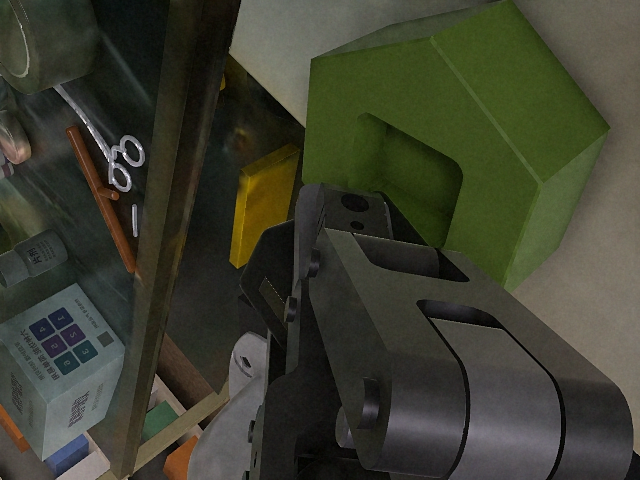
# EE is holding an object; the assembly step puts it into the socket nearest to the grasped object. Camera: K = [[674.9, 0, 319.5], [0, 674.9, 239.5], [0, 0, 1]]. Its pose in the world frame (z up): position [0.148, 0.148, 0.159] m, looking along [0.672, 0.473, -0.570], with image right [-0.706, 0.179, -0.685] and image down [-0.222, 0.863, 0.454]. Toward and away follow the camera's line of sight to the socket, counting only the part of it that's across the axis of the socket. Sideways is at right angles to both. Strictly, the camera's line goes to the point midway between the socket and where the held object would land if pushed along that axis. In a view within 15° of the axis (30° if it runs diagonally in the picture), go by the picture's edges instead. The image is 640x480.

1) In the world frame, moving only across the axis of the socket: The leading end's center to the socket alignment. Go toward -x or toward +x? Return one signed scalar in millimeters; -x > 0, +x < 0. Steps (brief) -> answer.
Move toward the bottom of the picture ≈ -14.2 mm, along [-0.61, 0.79, 0.00]
Move away from the viewer ≈ -9.3 mm, along [0.79, 0.61, 0.00]
x: -14.2 × -0.61 + -9.3 × 0.79 = 1.3 mm
=> -1.3
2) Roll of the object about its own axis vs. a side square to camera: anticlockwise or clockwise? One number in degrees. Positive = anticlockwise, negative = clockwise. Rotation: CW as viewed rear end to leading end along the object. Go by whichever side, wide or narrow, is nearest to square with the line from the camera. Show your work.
Across its leading end, its midline runs from (366, 212) to (428, 288)
Square to the camera, that would run from (376, 203) to (417, 296)
So it's rolled about 21° anticlockwise
=> 21
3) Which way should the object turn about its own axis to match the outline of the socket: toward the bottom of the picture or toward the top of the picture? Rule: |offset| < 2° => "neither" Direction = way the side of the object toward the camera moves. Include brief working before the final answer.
Across its leading end, its midline runs from (366, 212) to (428, 288)
Matched to the socket, that would run from (362, 222) to (434, 279)
So it's rolled about 16° toward the bottom of the picture
=> Up
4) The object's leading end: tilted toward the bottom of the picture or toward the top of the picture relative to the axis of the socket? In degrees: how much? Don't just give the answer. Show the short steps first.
Leading end at (396, 249)
30 mm back along its center line: (314, 286)
If it were straight, that would be at (321, 306)
The difference has a component of 20.5 px toward the top of the picture
At about 4.1 px/mm, that's 20.5 / 4.1 = 5.0 mm
Its rear end leans asin(5.0 / 30) = 10° that way, so its leading end points toward the bottom of the picture
=> 10° down
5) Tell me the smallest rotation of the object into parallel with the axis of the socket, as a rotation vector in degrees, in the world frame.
[-10, -3, 0]
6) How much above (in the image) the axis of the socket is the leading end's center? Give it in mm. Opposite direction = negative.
-14.2
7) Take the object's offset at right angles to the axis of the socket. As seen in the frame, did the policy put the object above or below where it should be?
Below
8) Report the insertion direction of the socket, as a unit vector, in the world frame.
[0.00, 0.00, -1.00]
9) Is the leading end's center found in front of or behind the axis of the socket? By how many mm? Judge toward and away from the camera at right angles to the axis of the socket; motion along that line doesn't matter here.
9.3 mm behind
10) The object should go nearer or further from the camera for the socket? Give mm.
Nearer, 9.3 mm.
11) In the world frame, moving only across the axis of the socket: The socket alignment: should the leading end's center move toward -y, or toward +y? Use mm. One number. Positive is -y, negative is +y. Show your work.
Move toward the bottom of the picture ≈ -14.2 mm, along [-0.61, 0.79, 0.00]
Move away from the viewer ≈ -9.3 mm, along [0.79, 0.61, 0.00]
y: -14.2 × 0.79 + -9.3 × 0.61 = -16.9 mm
=> 16.9
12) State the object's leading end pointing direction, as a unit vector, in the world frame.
[-0.05, 0.17, -0.98]
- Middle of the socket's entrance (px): (400, 182)
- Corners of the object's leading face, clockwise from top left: (384, 185), (449, 264), (409, 311), (350, 237)
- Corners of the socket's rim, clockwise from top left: (358, 106), (466, 166), (441, 256), (346, 195)
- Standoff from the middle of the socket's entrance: 6.8 mm
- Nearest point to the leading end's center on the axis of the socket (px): (384, 192)
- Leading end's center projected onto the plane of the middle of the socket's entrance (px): (412, 238)
